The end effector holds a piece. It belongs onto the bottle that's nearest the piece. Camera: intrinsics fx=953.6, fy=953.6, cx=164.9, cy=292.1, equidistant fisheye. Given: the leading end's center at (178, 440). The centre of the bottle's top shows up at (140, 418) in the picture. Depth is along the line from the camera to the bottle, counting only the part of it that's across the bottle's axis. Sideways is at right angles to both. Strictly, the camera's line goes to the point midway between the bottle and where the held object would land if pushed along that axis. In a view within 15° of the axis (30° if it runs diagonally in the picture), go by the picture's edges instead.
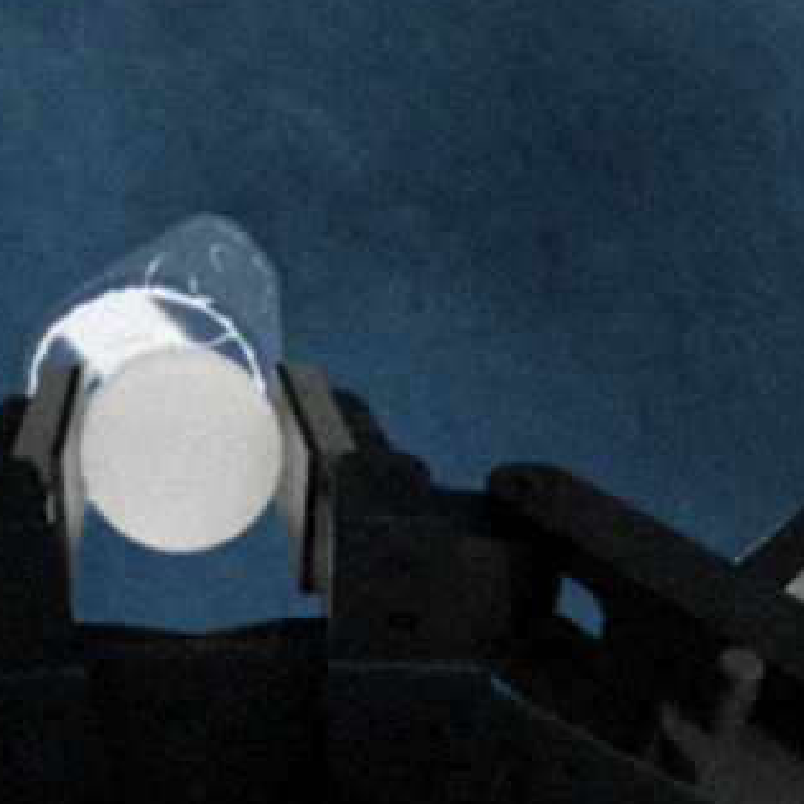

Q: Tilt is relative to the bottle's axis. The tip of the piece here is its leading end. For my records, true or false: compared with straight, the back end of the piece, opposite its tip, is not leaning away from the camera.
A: True
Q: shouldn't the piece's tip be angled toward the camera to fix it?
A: yes
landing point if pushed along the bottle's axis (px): (195, 393)
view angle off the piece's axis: 9 degrees
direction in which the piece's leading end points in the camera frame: [-0.02, 0.00, 1.00]
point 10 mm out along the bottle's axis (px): (133, 432)
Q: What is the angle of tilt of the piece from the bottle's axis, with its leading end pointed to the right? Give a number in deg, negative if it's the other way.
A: -4
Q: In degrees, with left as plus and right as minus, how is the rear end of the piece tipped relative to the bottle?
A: -4°
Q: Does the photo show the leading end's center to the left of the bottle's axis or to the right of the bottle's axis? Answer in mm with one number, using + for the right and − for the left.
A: 7.9
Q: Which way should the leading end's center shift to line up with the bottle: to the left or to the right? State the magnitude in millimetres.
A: left, 7.9 mm
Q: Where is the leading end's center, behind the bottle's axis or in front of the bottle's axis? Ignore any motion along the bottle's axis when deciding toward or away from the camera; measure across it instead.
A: in front
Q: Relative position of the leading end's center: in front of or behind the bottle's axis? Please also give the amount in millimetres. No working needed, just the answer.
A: in front, 9.4 mm
